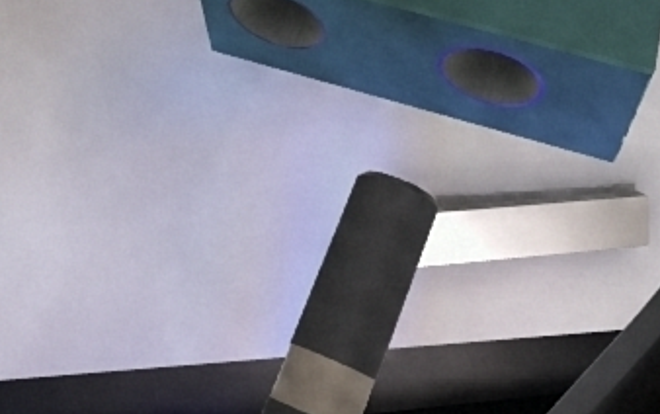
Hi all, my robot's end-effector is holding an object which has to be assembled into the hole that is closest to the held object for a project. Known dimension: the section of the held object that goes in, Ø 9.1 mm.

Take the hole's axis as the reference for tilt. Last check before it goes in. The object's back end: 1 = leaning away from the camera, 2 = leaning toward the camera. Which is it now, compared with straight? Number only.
1

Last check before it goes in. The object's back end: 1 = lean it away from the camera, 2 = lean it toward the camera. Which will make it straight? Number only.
2

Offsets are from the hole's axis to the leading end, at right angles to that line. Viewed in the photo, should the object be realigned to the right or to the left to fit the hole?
Right

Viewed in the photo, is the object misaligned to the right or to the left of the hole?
Left

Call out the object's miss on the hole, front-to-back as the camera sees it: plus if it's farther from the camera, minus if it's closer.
+2 mm

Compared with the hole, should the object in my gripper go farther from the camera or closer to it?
It should go closer to the camera.

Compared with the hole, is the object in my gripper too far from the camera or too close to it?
It's too far from the camera.

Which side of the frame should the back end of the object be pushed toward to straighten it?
Right
